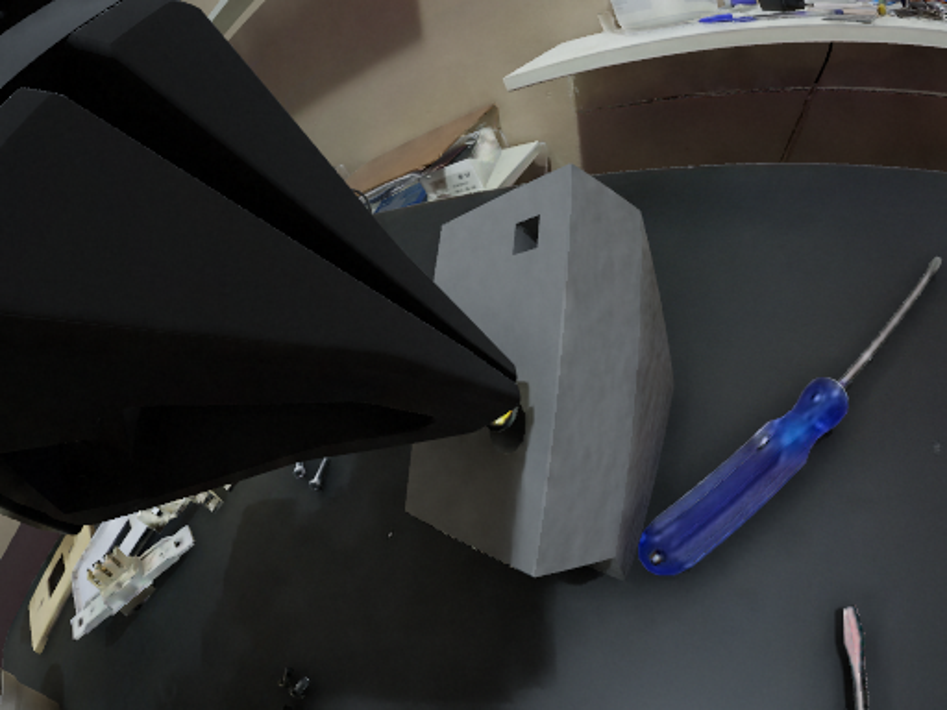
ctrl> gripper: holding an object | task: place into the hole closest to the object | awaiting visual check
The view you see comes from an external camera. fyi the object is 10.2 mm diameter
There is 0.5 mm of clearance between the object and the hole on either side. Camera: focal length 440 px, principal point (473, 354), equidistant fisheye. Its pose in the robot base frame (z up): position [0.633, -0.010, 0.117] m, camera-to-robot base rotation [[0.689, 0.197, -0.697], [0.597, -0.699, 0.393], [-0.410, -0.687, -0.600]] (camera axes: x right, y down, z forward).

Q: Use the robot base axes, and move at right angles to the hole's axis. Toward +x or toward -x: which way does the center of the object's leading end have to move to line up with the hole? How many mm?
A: 0 mm
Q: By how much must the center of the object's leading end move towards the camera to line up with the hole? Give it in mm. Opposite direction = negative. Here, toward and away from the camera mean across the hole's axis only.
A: -1
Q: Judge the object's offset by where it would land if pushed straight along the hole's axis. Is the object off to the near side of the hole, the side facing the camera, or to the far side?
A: near
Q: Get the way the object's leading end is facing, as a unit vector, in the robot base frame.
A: [0.20, 0.59, -0.78]
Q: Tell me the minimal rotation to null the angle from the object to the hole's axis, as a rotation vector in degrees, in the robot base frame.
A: [-1, 1, 0]
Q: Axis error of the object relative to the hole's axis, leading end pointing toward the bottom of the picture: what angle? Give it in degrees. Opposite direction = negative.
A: -1
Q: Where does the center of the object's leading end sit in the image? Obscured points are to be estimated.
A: (505, 406)
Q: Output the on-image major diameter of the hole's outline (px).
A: 55
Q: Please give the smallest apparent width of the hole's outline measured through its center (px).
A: 37
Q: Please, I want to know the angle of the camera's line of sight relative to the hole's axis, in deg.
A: 49
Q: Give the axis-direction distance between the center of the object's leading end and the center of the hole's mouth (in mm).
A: 2
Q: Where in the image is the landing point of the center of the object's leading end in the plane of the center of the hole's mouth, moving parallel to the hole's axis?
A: (512, 407)
